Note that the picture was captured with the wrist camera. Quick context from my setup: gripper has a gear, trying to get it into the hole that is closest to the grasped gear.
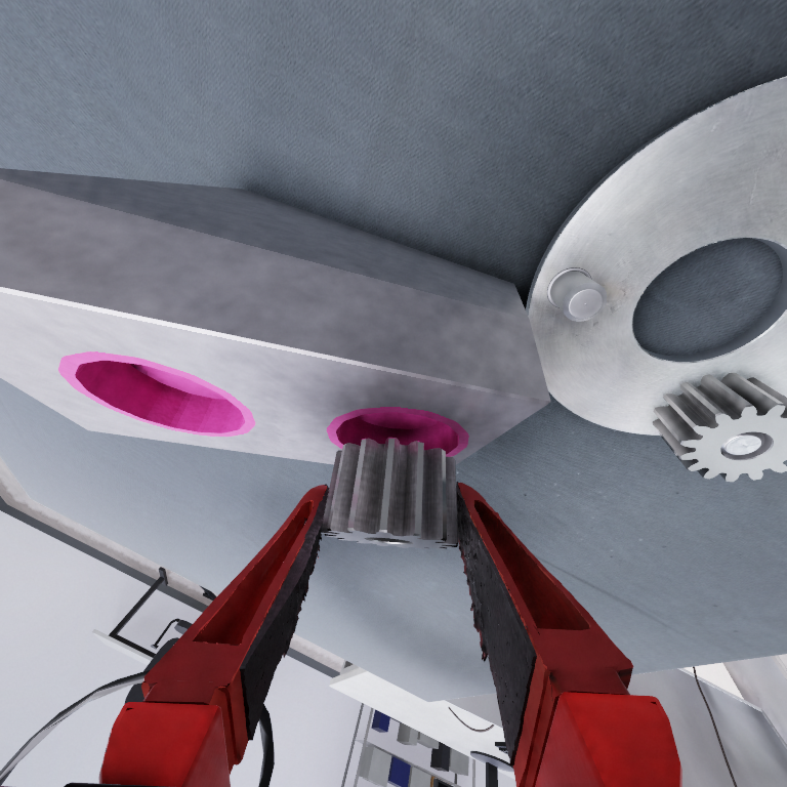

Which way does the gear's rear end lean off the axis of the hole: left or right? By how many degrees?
Left, 1 degree
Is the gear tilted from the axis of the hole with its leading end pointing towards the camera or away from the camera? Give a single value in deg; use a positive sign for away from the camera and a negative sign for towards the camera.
1
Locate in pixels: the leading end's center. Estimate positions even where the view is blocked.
x=395, y=461
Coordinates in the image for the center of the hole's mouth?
x=397, y=441
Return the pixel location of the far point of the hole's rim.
x=395, y=460
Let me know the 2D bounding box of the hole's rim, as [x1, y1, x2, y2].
[336, 412, 458, 461]
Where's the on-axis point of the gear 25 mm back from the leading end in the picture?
x=389, y=538
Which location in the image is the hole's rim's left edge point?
x=336, y=437
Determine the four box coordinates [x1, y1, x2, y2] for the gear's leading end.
[336, 436, 455, 478]
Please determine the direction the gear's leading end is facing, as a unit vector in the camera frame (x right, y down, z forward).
[0.08, -0.84, 0.54]
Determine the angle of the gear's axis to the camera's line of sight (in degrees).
71 degrees
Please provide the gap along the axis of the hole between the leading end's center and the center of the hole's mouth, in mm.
8 mm
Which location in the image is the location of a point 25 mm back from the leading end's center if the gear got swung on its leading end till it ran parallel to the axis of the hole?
x=390, y=539
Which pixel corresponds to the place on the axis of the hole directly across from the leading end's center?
x=395, y=461
